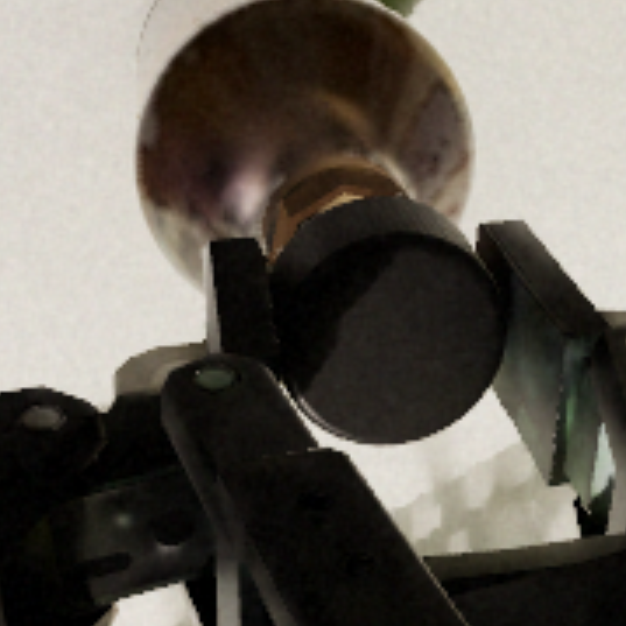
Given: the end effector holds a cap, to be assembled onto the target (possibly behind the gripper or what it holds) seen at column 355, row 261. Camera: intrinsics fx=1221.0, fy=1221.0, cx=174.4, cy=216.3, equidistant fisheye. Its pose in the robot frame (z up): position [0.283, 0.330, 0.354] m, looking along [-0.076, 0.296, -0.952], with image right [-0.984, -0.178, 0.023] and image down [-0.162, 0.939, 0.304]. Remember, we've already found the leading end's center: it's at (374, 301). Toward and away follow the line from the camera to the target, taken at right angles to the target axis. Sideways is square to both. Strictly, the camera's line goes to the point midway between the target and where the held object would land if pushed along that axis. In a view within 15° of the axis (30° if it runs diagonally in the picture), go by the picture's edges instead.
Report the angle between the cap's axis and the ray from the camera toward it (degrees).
26°
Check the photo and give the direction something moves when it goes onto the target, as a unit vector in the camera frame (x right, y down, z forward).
[-0.02, -0.30, 0.95]
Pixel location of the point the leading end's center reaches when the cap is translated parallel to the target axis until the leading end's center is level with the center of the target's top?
(349, 247)
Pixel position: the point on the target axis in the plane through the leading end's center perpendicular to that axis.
(381, 315)
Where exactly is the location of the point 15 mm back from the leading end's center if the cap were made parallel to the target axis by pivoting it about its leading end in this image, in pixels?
(395, 344)
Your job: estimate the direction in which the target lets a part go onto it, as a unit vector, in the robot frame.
[0.00, 0.00, -1.00]
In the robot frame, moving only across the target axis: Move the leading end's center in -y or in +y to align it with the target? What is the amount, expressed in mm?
+y, 2 mm
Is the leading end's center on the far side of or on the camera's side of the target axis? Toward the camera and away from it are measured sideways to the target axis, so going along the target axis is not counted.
Camera's side
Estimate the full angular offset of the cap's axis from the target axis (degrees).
1°
